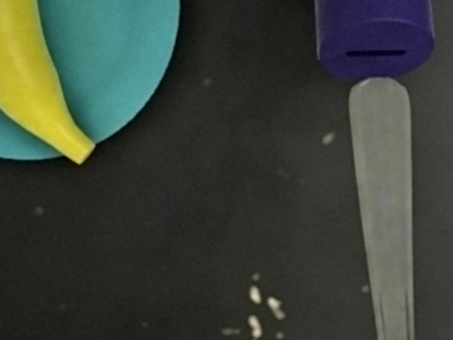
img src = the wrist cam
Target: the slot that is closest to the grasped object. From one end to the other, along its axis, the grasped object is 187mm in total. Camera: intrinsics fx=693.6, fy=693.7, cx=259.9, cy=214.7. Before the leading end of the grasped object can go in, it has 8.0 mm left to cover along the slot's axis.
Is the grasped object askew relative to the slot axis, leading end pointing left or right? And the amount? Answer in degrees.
right, 0.8°
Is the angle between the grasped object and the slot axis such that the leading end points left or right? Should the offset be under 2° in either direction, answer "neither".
neither
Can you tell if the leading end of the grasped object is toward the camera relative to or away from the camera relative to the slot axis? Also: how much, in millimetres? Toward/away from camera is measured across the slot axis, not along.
toward, 0.6 mm
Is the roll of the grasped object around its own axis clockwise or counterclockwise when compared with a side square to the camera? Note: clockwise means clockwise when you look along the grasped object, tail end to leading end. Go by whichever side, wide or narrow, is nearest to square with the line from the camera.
clockwise
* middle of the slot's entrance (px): [375, 53]
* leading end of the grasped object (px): [377, 78]
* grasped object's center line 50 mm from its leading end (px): [389, 260]
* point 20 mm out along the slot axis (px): [381, 120]
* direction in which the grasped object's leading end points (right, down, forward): [0.00, -0.95, 0.31]
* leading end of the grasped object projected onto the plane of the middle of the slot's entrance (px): [375, 52]
